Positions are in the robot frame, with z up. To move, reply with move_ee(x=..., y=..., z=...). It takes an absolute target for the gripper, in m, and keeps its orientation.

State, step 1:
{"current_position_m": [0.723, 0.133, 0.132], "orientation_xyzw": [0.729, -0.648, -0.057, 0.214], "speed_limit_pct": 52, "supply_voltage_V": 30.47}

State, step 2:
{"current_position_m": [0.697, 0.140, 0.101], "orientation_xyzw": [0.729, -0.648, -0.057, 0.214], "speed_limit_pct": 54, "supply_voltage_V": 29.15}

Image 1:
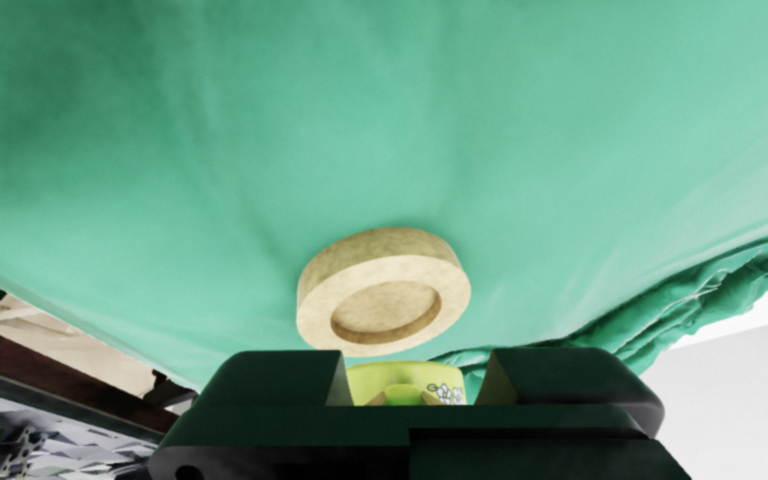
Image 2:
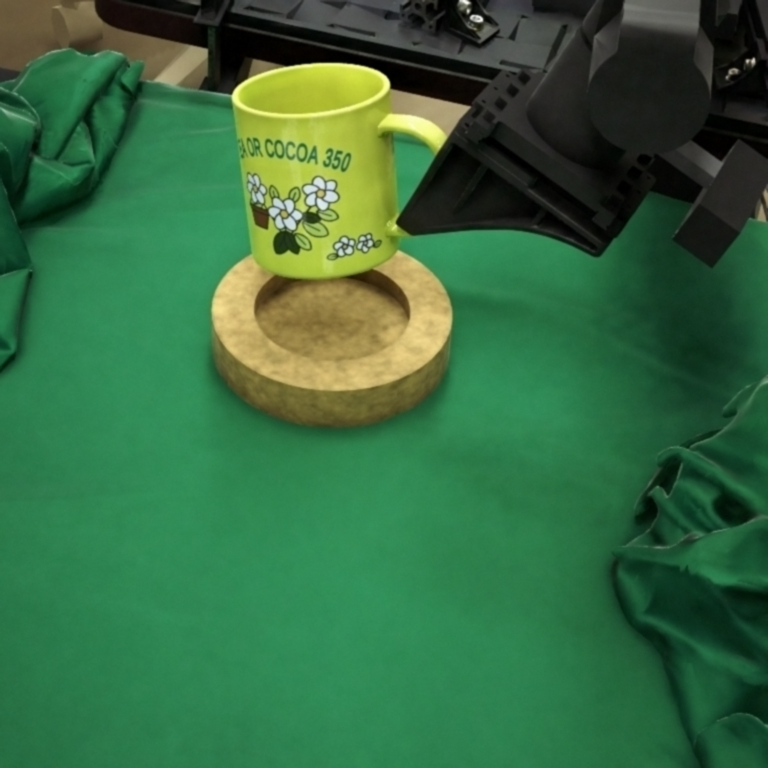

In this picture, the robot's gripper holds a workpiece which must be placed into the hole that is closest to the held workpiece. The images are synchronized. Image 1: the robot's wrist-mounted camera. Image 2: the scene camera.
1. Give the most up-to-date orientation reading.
[0.729, -0.648, -0.057, 0.214]
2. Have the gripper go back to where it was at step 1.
move_ee(x=0.723, y=0.133, z=0.132)
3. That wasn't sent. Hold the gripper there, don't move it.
move_ee(x=0.697, y=0.140, z=0.101)
